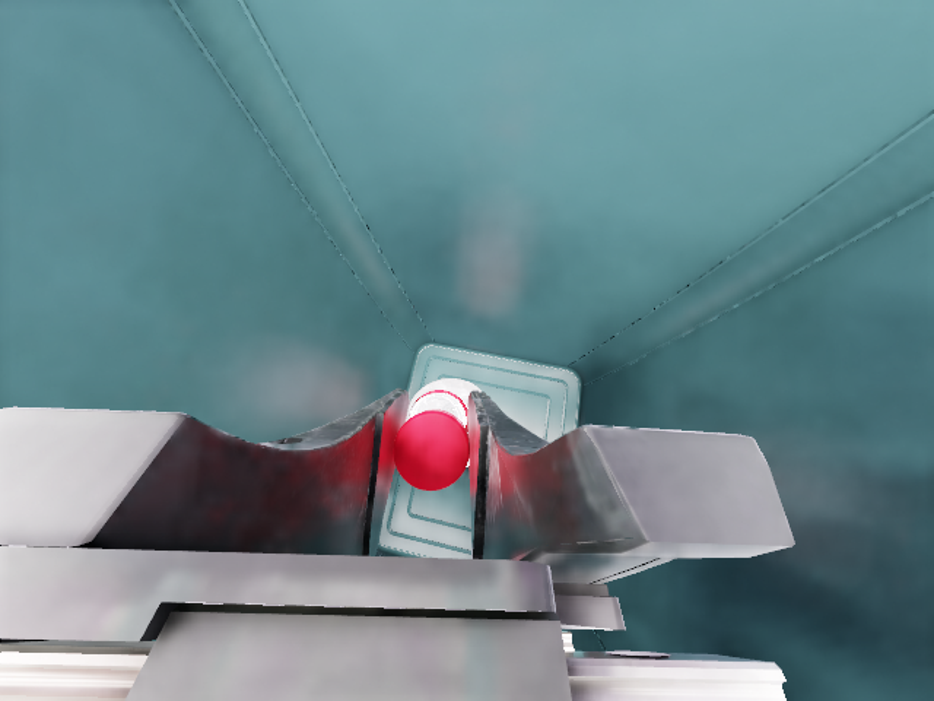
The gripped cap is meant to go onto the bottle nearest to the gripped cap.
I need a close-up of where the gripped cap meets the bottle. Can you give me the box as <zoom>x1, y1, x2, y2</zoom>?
<zoom>340, 350, 540, 550</zoom>
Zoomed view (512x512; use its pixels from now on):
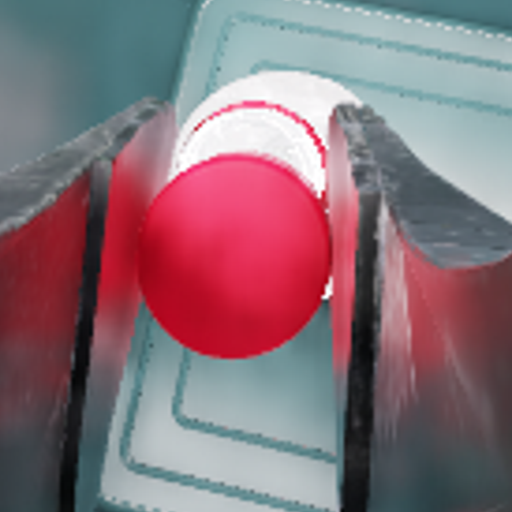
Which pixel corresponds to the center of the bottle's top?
(242, 177)
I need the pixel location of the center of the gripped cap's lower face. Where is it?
(242, 242)
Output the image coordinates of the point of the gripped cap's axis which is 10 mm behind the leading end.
(235, 252)
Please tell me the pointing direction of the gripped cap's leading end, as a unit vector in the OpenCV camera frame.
[-0.01, 0.17, 0.99]
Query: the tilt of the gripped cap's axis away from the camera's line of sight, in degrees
10°
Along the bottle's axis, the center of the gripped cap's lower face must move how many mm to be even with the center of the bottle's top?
Can't tell exactly from nearly end-on: about 0 to 9 mm. A side view would help.
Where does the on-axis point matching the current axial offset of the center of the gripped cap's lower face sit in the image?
(239, 177)
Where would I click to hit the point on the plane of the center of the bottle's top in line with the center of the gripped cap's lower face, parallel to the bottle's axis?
(245, 241)
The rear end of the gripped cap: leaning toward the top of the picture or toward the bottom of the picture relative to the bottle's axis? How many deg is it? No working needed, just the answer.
Down, 5°
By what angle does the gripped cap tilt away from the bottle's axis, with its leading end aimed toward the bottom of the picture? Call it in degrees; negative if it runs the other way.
-5
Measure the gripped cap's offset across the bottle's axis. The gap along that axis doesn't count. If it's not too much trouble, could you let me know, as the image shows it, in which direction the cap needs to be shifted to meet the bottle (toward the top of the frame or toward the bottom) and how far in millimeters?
Toward the top of the frame, 11.1 mm
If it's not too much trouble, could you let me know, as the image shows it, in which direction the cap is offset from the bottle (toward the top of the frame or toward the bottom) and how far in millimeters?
Toward the bottom of the frame, 11.1 mm
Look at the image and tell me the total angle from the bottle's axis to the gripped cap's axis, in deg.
6°
